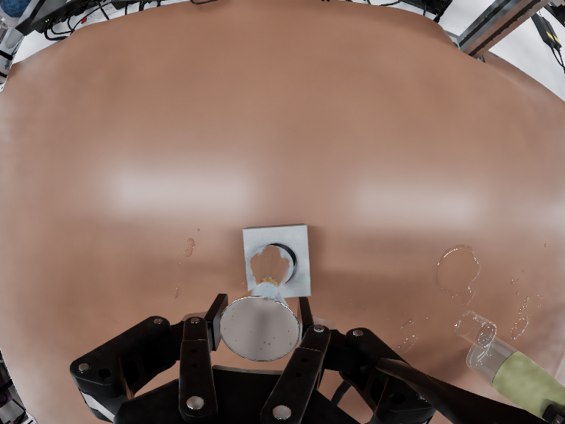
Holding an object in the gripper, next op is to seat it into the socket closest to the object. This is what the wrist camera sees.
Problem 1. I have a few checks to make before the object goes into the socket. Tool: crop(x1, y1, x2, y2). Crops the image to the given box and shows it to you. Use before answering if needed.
crop(200, 230, 330, 360)
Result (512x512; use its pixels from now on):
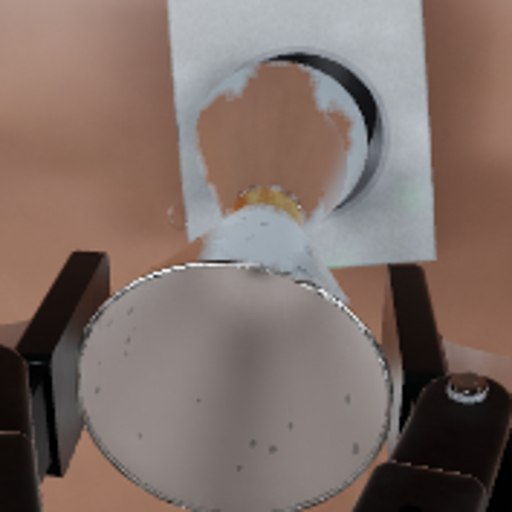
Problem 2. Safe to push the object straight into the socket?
No. Swing the object's back end 7.4 degrees toward the top of the picture, pivoting on its leading end. Move the object 4 mm right. Then guide it straight in.
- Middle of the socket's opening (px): [298, 137]
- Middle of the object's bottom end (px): [280, 144]
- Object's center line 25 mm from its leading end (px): [273, 179]
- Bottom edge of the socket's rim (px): [298, 218]
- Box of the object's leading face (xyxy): [195, 61, 366, 222]
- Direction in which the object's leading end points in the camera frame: [0.02, -0.12, 0.99]
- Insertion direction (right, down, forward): [0.00, 0.01, 1.00]
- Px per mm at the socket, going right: 3.7
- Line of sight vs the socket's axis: 11.7 degrees
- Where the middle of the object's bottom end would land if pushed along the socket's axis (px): [282, 136]
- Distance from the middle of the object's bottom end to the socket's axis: 4 mm
